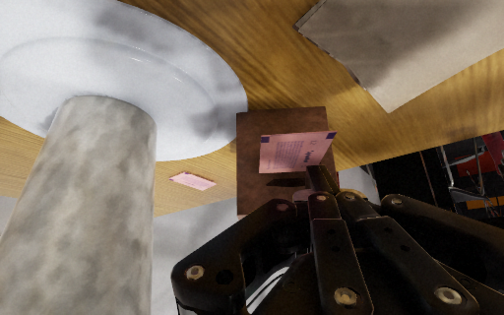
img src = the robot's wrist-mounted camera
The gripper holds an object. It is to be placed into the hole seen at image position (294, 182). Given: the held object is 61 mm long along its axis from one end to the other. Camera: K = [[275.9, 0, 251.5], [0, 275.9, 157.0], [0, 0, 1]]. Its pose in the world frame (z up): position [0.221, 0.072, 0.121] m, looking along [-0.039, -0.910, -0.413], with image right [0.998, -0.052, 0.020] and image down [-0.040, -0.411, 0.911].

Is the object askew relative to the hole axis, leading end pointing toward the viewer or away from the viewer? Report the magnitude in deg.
5° away

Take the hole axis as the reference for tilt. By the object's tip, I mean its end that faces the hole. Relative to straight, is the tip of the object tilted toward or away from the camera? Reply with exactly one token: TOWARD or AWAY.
AWAY

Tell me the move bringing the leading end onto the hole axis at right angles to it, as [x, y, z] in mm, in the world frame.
[5.8, 0.0, 2.3]

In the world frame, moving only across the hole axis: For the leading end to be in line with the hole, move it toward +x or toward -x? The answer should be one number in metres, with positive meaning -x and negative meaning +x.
-0.0058

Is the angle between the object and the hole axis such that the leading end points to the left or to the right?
Left

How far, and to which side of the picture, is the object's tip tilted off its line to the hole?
3° to the left
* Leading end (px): (287, 172)
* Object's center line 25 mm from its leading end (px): (291, 159)
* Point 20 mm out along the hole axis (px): (297, 171)
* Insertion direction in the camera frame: [0.05, 0.41, 0.91]
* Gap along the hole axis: 0.0144 m
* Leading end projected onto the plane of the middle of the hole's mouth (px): (285, 179)
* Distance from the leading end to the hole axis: 0.0062 m
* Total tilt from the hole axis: 6°
